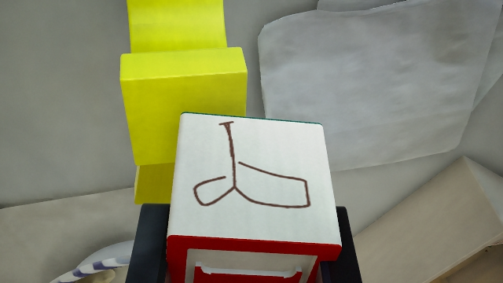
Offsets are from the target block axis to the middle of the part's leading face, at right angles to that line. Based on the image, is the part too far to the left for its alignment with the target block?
No
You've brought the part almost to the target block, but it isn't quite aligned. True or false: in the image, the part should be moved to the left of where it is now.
True
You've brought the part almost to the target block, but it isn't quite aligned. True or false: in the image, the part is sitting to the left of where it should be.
False
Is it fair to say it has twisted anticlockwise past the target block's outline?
No
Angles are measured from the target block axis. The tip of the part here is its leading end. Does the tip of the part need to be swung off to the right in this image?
No.
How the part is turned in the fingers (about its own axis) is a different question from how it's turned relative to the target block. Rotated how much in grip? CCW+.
-6°
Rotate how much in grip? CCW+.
+6°
